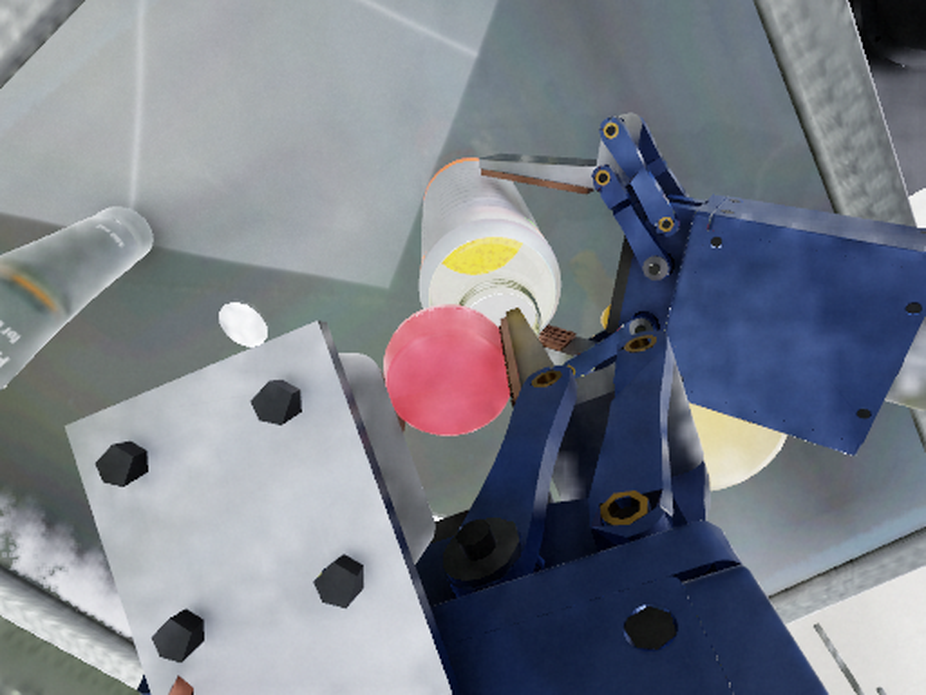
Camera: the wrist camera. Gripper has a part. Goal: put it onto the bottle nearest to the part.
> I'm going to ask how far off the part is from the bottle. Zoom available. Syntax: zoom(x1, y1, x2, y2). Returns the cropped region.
zoom(240, 160, 570, 490)
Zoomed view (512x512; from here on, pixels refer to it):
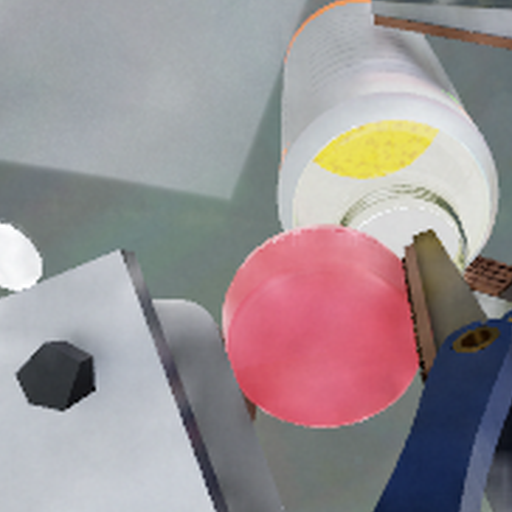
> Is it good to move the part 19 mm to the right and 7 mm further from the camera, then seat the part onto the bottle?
Yes. It's already straight, so go ahead.
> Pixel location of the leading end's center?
(322, 304)
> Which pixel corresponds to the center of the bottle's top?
(403, 263)
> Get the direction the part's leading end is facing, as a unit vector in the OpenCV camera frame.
[-0.05, -0.49, 0.87]
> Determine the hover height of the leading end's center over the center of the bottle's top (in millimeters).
26
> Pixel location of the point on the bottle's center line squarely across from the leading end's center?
(416, 320)
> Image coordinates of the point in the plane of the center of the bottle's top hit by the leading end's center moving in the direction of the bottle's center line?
(319, 248)
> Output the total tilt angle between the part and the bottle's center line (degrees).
0.5
